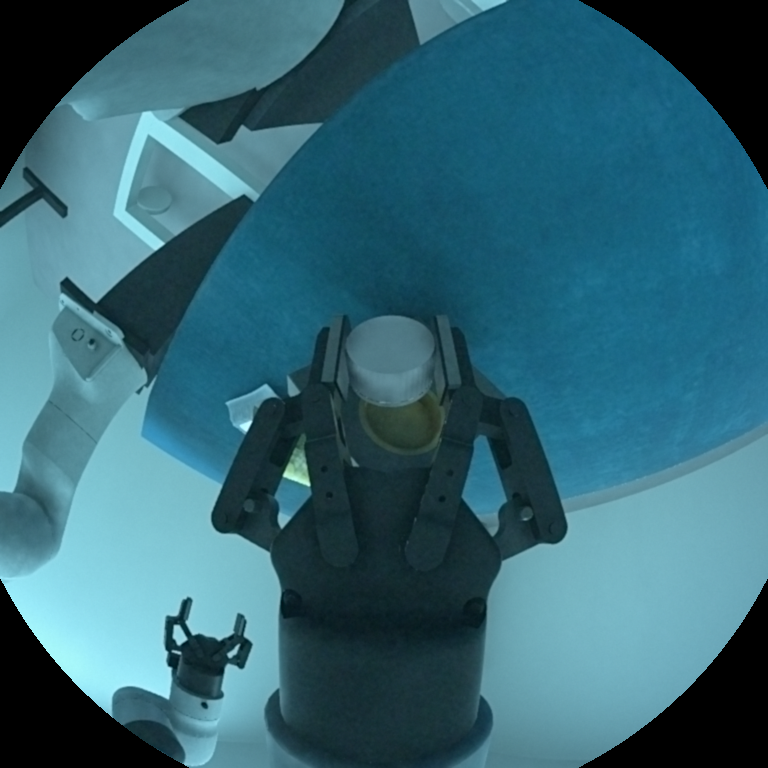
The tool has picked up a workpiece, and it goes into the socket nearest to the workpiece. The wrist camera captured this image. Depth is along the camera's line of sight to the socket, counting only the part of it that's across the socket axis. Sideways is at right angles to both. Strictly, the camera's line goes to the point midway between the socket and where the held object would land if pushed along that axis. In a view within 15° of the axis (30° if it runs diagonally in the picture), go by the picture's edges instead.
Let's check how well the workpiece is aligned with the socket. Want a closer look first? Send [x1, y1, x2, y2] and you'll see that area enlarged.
[250, 270, 480, 500]
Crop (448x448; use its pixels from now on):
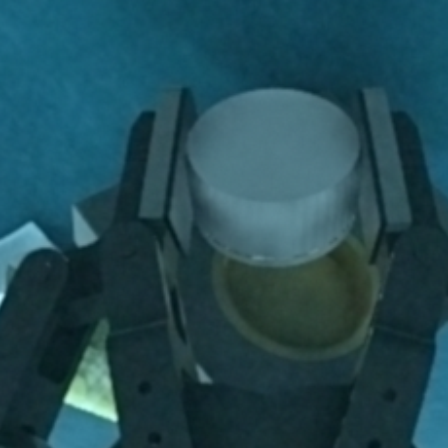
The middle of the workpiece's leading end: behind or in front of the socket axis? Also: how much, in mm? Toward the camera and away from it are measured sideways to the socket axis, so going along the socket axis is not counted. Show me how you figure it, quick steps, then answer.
Leading end at (275, 202), socket at (300, 278)
Gap along the axis ≈ 34.1 mm
Pushed straight in, it lands at (248, 274)
Its miss has a component of 16.1 px toward the viewer
Scale that way ≈ 2.71 px/mm
Offset = 16.1 / 2.71 = 5.9 mm
Final answer: In front, 5.9 mm
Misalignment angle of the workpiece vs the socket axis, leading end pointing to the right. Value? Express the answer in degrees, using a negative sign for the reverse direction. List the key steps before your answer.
Leading end at (275, 202)
20 mm back along its center line: (273, 142)
If it were straight, that would be at (295, 147)
The difference has a component of 21.9 px to the left
At about 4.37 px/mm, that's 21.9 / 4.37 = 5.0 mm
Its back end leans asin(5.0 / 20) = 14° that way, so its leading end points to the right
Final answer: 14
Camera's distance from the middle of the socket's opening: 17.7 cm
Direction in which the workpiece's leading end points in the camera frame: [0.04, 0.66, 0.75]
